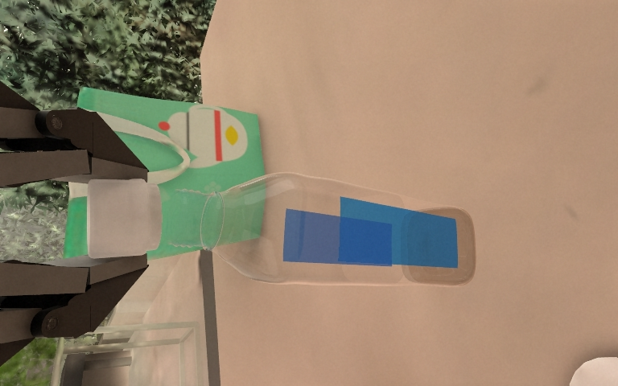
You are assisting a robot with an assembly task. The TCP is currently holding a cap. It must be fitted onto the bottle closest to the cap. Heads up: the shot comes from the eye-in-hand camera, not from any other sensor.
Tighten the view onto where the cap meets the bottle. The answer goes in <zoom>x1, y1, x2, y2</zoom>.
<zoom>50, 140, 220, 310</zoom>
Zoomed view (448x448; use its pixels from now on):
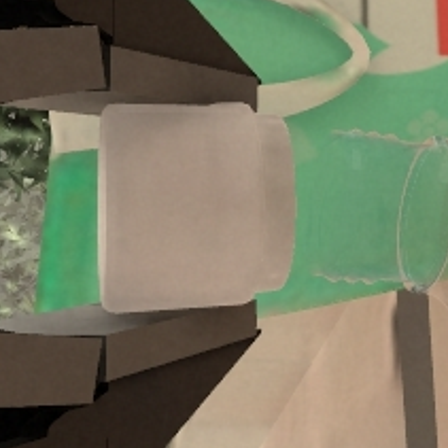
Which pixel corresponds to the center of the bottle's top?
(336,203)
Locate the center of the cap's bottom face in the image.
(277,201)
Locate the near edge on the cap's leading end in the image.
(296,203)
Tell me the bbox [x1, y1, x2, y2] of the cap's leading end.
[261, 113, 296, 290]
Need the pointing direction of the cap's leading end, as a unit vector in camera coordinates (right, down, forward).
[0.82, 0.00, 0.57]
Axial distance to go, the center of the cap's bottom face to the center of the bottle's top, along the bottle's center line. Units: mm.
10 mm
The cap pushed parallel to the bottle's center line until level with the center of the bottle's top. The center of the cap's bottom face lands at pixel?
(339,208)
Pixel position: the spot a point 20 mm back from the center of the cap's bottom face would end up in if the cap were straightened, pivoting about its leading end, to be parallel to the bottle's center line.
(138,186)
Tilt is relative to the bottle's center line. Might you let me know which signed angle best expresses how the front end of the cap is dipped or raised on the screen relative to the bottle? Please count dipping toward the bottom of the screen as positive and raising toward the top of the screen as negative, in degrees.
-9°
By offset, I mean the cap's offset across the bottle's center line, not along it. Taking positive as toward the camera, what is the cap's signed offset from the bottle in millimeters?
+3 mm
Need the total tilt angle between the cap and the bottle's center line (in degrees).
9 degrees
